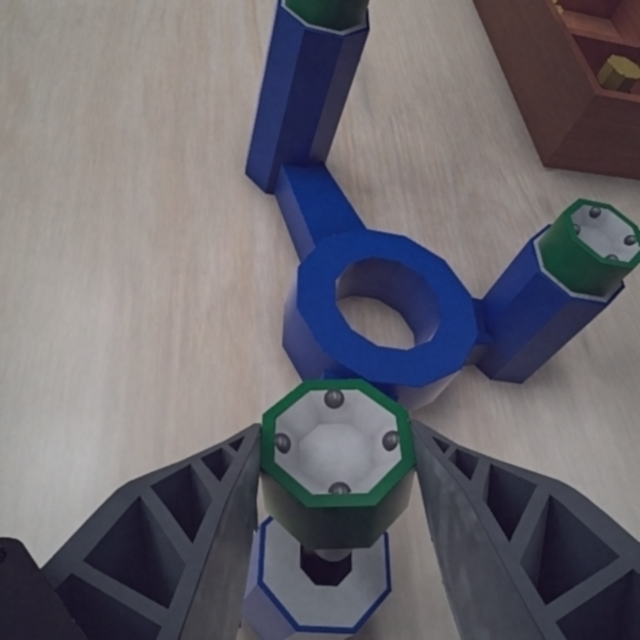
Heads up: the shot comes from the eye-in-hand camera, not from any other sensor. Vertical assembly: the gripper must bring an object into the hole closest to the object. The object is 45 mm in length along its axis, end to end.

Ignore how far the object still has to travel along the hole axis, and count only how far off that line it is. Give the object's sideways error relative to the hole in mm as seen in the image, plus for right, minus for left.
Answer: -1.5 mm
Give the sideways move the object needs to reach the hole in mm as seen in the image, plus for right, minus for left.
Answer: +1.5 mm
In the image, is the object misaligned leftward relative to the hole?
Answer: Yes
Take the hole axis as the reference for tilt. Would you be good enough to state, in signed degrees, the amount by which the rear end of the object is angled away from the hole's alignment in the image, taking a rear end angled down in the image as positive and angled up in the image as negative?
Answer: -12°
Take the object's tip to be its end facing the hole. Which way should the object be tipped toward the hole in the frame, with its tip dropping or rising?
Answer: rising
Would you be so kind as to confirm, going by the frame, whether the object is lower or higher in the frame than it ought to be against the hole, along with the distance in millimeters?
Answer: Higher, 0.6 mm
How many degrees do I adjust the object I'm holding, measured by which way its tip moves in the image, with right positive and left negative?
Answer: -14°
